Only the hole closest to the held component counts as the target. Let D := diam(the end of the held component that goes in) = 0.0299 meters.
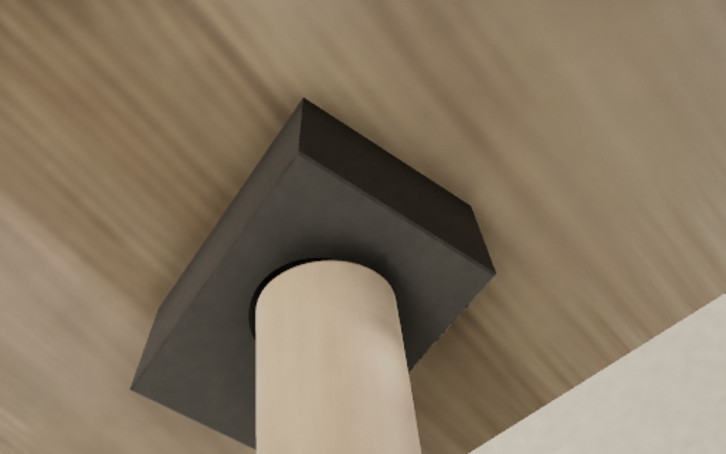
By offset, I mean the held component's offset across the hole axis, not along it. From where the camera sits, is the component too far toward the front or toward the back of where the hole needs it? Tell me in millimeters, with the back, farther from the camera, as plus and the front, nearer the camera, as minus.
-8.5 mm
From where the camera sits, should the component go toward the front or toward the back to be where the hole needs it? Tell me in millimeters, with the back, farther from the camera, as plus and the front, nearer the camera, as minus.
+8.5 mm
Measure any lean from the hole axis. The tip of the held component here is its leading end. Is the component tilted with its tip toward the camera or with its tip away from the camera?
It's tilted 16° with its tip toward the camera.
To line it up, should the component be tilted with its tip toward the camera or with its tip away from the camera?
Tilt it 16° with its tip away from the camera.
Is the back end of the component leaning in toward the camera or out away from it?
away
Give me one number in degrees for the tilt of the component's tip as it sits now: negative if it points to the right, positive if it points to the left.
+5°
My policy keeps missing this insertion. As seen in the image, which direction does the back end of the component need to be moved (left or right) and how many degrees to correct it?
Left, 5 degrees
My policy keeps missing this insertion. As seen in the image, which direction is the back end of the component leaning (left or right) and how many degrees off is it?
Right, 5 degrees
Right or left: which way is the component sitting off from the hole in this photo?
right
